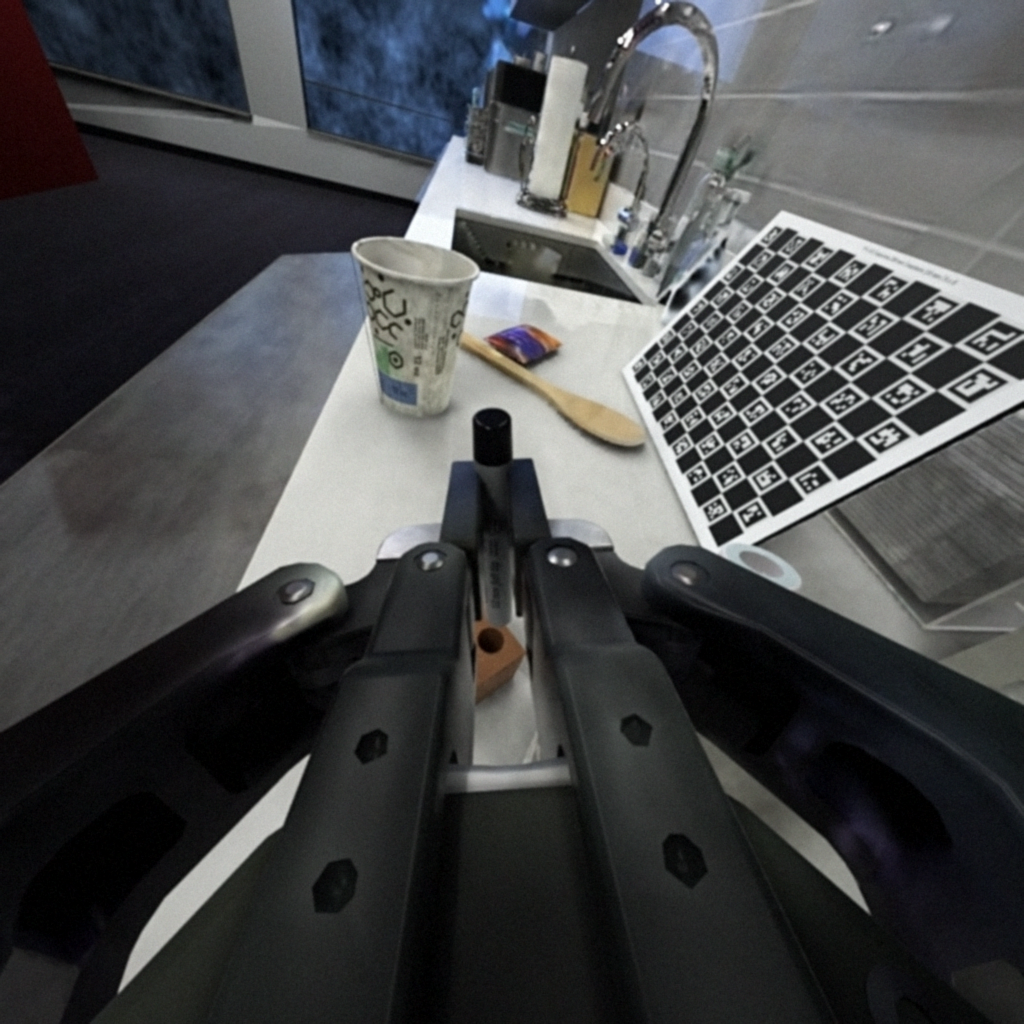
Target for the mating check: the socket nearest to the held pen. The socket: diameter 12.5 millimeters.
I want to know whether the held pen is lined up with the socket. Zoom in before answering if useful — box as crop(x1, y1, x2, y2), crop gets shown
crop(420, 510, 600, 690)
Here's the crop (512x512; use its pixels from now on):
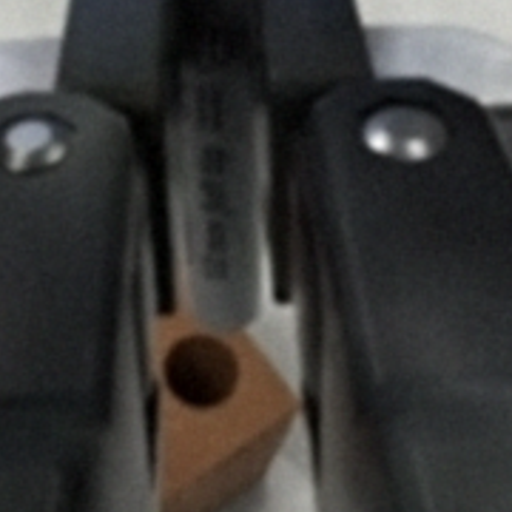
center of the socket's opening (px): [201, 370]
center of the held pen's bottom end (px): [224, 296]
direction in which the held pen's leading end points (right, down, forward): [-0.01, 0.69, 0.72]
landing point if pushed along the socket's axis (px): [190, 393]

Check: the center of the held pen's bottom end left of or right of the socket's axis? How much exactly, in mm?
0 mm

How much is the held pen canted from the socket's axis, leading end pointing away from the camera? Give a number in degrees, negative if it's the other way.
3.4

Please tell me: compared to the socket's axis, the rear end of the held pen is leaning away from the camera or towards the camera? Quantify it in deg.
towards, 3.4°

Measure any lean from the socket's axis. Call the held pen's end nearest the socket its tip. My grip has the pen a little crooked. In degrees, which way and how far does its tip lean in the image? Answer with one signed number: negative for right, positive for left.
-10.5°

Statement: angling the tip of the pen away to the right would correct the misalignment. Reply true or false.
false

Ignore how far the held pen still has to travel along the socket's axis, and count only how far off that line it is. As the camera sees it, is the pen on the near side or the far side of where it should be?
the near side

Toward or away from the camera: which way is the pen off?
Toward the camera
